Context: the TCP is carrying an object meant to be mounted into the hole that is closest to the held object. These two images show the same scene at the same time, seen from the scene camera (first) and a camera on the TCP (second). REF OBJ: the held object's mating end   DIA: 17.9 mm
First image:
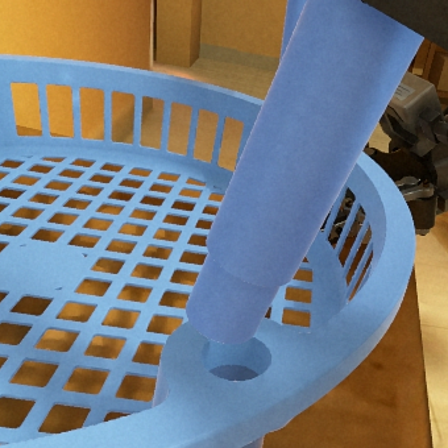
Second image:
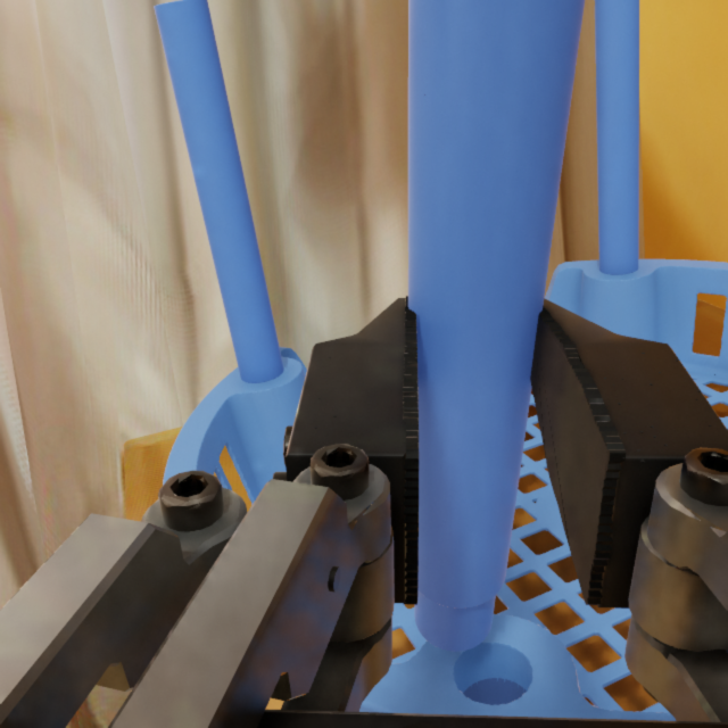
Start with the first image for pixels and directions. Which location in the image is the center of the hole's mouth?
(236, 355)
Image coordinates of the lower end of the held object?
(220, 319)
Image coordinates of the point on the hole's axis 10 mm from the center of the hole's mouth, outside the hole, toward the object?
(239, 326)
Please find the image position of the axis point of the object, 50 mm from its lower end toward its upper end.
(308, 138)
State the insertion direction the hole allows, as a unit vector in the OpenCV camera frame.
[-0.17, 0.84, 0.52]
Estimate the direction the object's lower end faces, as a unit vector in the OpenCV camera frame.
[-0.43, 0.76, 0.48]
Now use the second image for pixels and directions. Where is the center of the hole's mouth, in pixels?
(492, 672)
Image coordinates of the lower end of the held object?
(453, 618)
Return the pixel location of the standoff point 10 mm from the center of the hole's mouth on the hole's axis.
(489, 640)
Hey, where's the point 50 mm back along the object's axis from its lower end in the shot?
(463, 470)
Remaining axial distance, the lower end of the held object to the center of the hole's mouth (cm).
1.66 cm
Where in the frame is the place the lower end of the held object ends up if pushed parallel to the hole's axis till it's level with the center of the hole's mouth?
(459, 671)
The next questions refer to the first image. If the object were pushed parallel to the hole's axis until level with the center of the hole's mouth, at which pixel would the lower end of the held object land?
(215, 370)
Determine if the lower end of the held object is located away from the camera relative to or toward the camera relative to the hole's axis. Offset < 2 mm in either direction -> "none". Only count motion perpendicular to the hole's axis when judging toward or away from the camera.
Toward
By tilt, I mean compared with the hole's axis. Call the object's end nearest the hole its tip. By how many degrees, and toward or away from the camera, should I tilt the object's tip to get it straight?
2 degrees, toward the camera.
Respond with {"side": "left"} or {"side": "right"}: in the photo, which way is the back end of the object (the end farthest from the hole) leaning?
{"side": "right"}
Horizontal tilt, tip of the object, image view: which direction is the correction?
Right
